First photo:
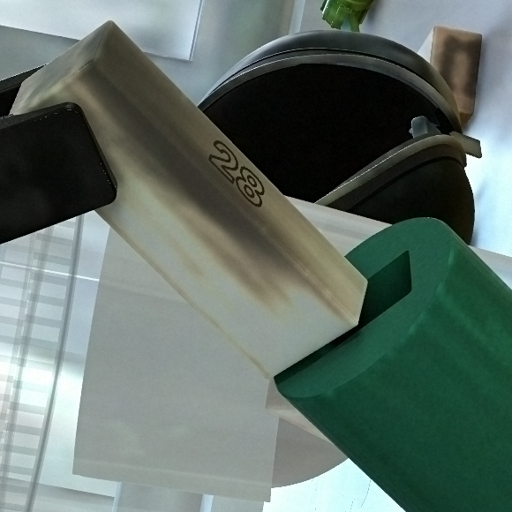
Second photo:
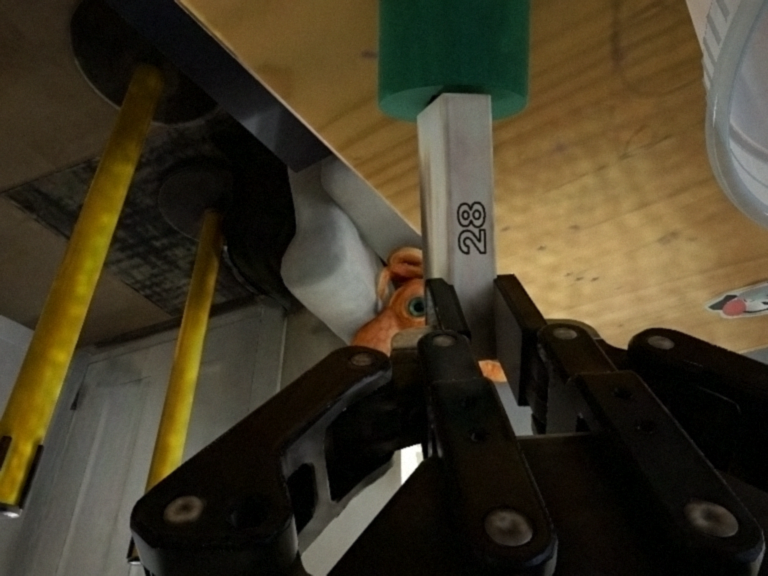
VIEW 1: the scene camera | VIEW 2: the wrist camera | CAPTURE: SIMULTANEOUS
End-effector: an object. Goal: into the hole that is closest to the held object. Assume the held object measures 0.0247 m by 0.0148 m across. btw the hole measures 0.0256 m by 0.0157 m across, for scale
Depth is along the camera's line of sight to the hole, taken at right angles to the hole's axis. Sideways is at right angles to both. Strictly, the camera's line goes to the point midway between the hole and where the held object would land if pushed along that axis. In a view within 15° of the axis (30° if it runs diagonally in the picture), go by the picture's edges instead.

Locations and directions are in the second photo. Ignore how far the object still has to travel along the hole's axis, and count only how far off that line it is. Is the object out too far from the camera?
No
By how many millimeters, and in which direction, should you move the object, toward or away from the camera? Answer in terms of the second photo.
9.6 mm away from the camera
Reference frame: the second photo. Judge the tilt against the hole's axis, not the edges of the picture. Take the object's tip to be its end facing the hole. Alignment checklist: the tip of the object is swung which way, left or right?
left
